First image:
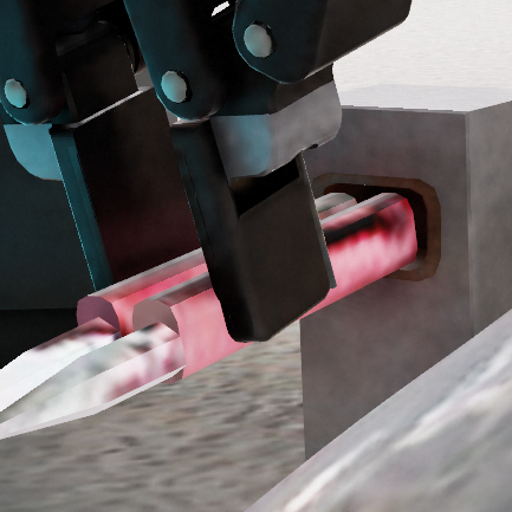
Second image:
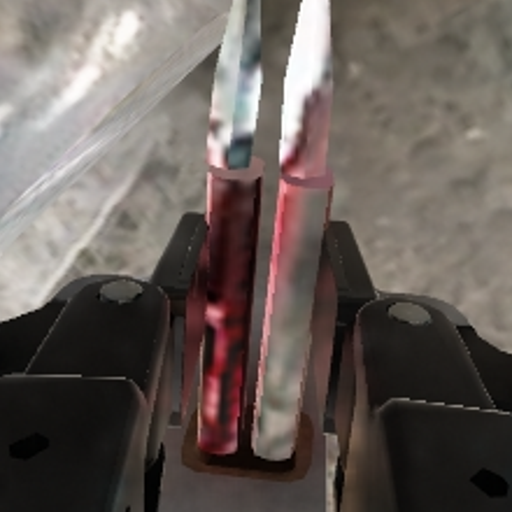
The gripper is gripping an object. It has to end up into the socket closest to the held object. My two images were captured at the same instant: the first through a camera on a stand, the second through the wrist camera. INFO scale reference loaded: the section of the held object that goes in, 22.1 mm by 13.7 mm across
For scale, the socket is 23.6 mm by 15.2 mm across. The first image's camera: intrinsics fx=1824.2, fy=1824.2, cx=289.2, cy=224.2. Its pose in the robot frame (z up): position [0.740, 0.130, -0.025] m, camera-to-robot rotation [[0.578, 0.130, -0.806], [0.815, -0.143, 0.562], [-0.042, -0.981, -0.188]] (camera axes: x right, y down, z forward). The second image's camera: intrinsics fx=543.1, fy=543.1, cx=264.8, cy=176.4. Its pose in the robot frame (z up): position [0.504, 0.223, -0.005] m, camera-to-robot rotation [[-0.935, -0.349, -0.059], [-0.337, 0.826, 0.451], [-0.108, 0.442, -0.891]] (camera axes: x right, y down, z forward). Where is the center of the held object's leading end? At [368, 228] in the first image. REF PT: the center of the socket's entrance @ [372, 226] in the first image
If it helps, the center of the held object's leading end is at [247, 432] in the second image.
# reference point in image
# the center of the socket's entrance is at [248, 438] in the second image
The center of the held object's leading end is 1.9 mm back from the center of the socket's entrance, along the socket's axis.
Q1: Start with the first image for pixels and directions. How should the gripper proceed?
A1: Tilt the object's rear end 5° up in the image and 5° towards the camera, pivoting on its leading end. Roll it 5° clockwise, as seen from its rear end. Then guide it straight in.
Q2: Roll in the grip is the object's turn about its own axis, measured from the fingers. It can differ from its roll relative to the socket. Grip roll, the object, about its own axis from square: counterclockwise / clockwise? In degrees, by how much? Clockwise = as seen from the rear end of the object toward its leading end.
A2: 0°
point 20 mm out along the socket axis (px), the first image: [309, 246]
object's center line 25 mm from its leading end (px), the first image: [282, 268]
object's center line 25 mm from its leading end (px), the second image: [256, 341]
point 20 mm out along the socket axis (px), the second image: [249, 374]
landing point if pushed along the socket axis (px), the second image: [247, 438]
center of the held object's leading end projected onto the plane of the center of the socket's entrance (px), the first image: [374, 226]
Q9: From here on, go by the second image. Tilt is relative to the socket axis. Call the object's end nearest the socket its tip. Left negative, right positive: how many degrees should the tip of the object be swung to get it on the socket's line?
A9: 4°
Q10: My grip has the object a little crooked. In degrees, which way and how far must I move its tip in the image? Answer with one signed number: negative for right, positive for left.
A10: -4°
